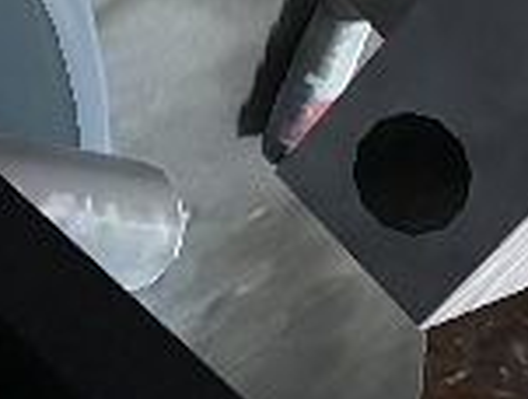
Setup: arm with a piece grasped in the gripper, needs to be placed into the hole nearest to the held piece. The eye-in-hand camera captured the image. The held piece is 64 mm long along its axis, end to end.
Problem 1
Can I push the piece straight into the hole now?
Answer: Not yet. Swing the piece's back end 13° toward the bottom of the picture and 7° to the near side, pivoting on its leading end. Then push it straight in.
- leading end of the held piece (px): (148, 227)
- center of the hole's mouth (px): (410, 174)
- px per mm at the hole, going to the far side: 12.3
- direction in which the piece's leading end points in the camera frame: [0.78, 0.18, 0.59]
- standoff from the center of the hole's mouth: 34.4 mm
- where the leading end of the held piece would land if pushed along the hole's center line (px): (409, 174)
